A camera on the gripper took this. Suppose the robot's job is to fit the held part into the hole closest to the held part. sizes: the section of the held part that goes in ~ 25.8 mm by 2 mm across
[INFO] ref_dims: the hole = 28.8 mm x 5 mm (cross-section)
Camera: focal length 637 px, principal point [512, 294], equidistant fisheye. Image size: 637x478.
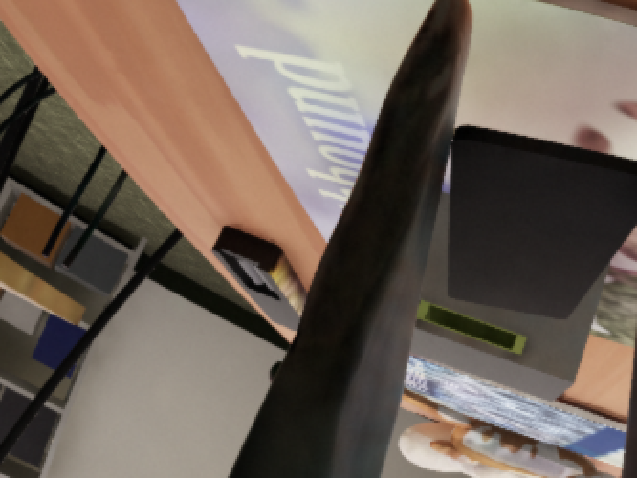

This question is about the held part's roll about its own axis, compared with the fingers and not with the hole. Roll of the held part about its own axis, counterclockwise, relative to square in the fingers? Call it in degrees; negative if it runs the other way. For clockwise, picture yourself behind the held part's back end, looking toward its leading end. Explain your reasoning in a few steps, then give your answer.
Across its leading end, its midline runs from [449, 294] to [566, 316]
Square in the fingers, that would run from [449, 294] to [566, 316]
So it's rolled about 0°
Answer: 0
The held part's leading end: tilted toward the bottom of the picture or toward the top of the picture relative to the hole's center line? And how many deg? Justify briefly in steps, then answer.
Leading end at [508, 305]
50 mm back along its center line: [541, 210]
If it were straight, that would be at [546, 202]
The difference has a component of 8.0 px toward the bottom of the picture
At about 6.42 px/mm, that's 8.0 / 6.42 = 1.2 mm
Its back end leans asin(1.2 / 50) = 1° that way, so its leading end points toward the top of the picture
Answer: up, 1°
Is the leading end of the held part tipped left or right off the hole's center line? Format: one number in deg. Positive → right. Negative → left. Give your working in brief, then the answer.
Leading end at [508, 305]
50 mm back along its center line: [541, 210]
If it were straight, that would be at [546, 202]
The difference has a component of 5.2 px left
At about 7.07 px/mm, that's 5.2 / 7.07 = 0.7 mm
Its back end leans asin(0.7 / 50) = 1° that way, so its leading end points right
Answer: +1
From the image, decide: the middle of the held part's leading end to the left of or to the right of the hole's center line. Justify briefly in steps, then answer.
Leading end at [508, 305], hole at [470, 327]
Gap along the axis ≈ 61.3 mm
Pushed straight in, it lands at [486, 363]
Its miss has a component of 16.5 px right
Scale that way ≈ 3.24 px/mm
Offset = 16.5 / 3.24 = 5.1 mm
Answer: right
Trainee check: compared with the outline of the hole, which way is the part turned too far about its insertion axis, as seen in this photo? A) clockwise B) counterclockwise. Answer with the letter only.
B
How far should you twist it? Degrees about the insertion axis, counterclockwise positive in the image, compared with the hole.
-9
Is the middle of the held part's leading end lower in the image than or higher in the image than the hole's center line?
lower
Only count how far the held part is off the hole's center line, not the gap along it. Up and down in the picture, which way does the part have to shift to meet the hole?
Up
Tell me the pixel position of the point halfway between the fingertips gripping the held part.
[575, 79]
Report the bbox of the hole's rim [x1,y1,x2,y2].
[424, 304, 517, 350]
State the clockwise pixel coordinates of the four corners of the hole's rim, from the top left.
[430, 304], [517, 335], [512, 350], [424, 318]
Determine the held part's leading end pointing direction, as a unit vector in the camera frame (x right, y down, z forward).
[-0.10, 0.28, 0.95]
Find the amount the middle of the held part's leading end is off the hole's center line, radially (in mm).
12.3 mm
